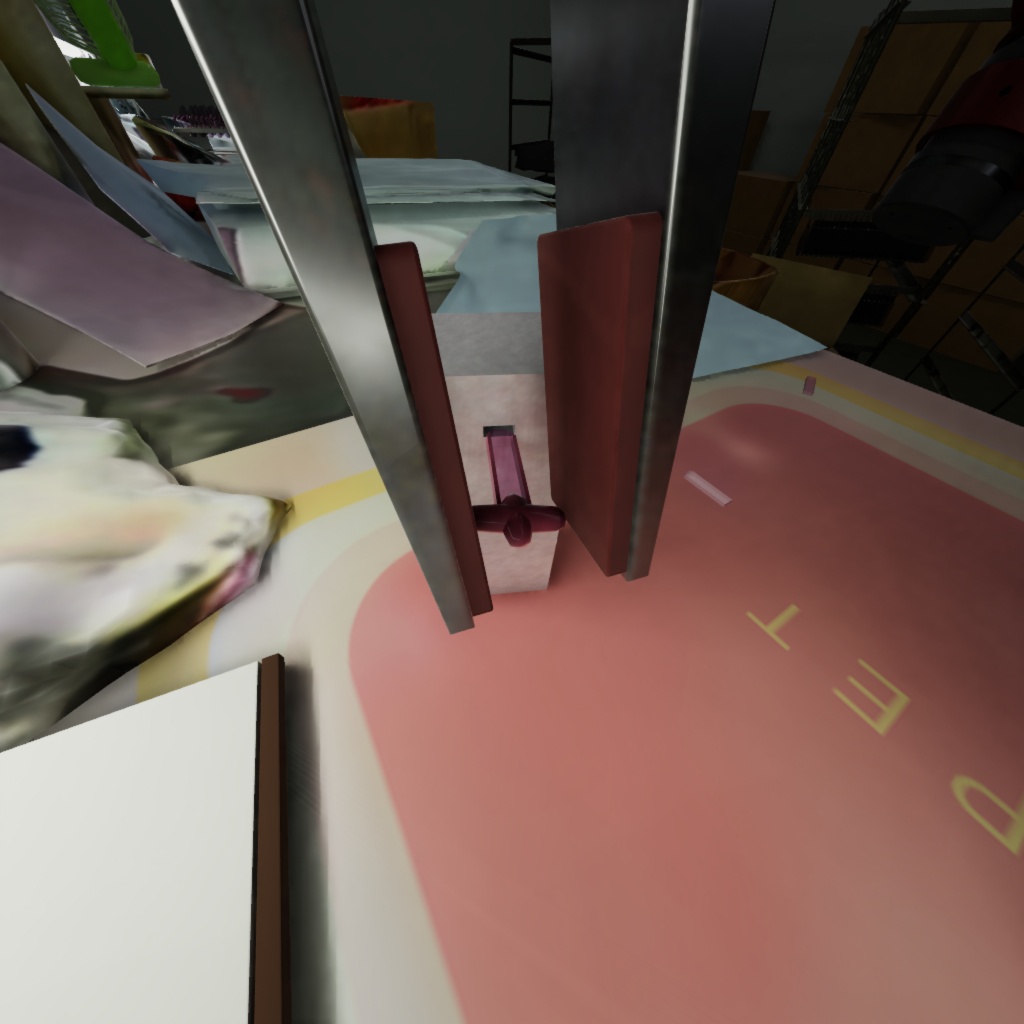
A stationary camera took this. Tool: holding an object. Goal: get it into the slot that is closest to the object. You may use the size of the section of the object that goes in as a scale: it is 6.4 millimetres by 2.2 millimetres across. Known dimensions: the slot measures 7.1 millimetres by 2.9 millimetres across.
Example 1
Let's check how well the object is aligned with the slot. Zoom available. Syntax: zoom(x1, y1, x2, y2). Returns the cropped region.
zoom(430, 410, 580, 560)
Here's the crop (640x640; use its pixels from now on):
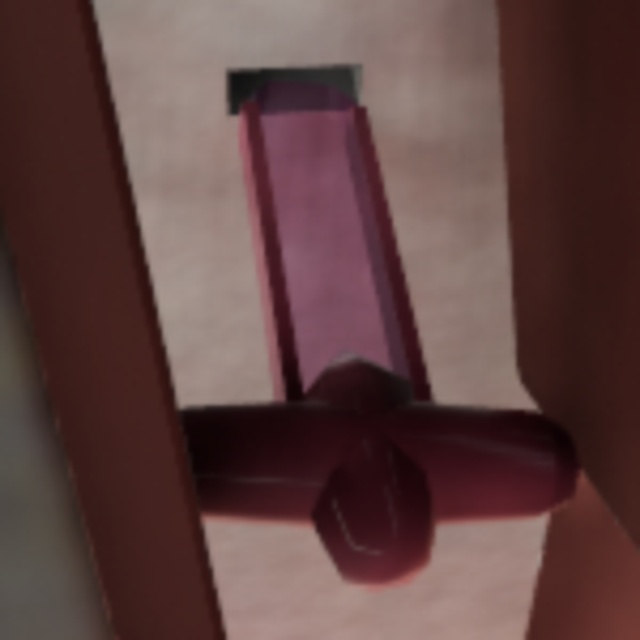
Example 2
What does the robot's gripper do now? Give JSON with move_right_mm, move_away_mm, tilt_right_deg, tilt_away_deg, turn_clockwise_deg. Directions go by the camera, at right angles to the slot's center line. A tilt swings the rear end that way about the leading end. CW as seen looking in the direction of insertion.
{"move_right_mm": -0.1, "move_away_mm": 0.1, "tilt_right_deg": -1, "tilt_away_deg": 0, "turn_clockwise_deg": -7}
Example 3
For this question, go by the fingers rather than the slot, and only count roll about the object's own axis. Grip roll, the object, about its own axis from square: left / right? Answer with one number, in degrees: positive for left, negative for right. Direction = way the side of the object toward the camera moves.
-11.6
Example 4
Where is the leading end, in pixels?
(297, 98)
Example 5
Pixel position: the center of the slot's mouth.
(294, 90)
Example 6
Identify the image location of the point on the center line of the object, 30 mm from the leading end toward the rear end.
(380, 549)
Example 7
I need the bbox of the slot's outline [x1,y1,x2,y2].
[226, 64, 362, 116]
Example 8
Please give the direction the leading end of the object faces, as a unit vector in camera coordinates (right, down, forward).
[-0.13, -0.74, 0.66]
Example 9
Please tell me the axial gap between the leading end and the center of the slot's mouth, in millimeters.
0.8 mm
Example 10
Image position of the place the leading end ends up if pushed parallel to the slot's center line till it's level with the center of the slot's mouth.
(296, 88)
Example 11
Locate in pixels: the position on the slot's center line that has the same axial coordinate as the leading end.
(296, 99)
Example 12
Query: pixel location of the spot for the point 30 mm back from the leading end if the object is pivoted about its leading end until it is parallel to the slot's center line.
(368, 553)
